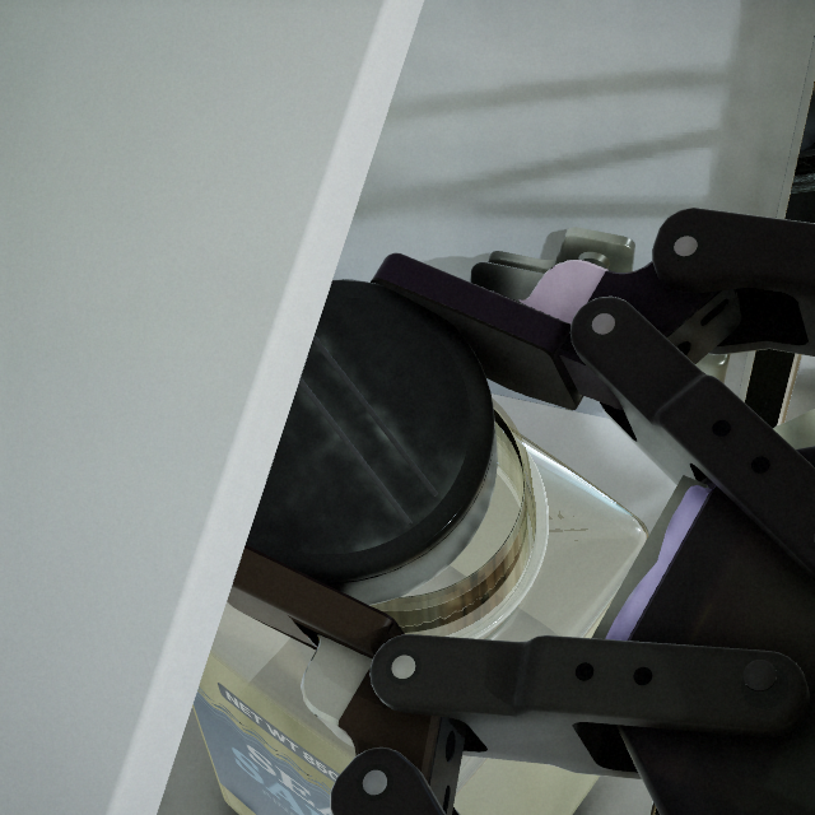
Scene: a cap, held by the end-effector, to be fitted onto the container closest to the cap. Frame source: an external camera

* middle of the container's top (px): (396, 480)
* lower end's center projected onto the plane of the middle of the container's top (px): (346, 477)
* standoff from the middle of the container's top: 6.2 mm
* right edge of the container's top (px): (531, 465)

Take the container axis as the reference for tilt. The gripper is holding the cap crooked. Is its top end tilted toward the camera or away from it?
toward

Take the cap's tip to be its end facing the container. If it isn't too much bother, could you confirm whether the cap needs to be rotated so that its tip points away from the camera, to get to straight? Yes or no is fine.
No

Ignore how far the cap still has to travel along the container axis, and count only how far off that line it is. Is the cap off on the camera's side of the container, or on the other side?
the other side
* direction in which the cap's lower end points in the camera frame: [0.07, 0.36, 0.93]
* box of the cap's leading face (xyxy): [192, 321, 496, 608]
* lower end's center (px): (344, 461)

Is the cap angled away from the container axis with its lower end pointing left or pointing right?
right

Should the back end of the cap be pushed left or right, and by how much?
Right, 3°
